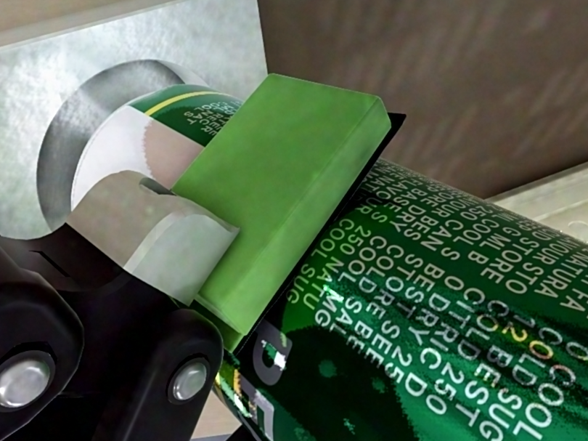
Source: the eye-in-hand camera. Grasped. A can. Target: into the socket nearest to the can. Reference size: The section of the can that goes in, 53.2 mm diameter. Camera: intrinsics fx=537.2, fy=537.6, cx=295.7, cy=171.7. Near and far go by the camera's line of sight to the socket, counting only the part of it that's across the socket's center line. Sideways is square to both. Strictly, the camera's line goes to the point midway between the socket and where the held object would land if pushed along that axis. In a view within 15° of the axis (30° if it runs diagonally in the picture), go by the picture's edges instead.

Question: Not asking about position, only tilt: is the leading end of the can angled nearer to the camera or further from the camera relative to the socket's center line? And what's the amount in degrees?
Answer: 0°

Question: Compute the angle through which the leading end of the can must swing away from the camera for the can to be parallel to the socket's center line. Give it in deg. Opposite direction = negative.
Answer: 0

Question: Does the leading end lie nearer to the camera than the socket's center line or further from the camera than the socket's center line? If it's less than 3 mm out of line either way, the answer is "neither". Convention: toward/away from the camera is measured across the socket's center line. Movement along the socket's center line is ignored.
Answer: Further

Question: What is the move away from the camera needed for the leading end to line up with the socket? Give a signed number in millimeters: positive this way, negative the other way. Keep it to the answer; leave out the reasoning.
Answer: -4
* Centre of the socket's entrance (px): (146, 167)
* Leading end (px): (164, 178)
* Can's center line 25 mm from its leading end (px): (218, 214)
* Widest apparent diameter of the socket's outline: 217 px
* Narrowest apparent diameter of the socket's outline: 184 px
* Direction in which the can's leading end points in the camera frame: [-0.66, -0.33, 0.67]
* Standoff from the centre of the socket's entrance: 4 mm
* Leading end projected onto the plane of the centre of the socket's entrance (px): (156, 174)
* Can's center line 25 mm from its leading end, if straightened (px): (222, 207)
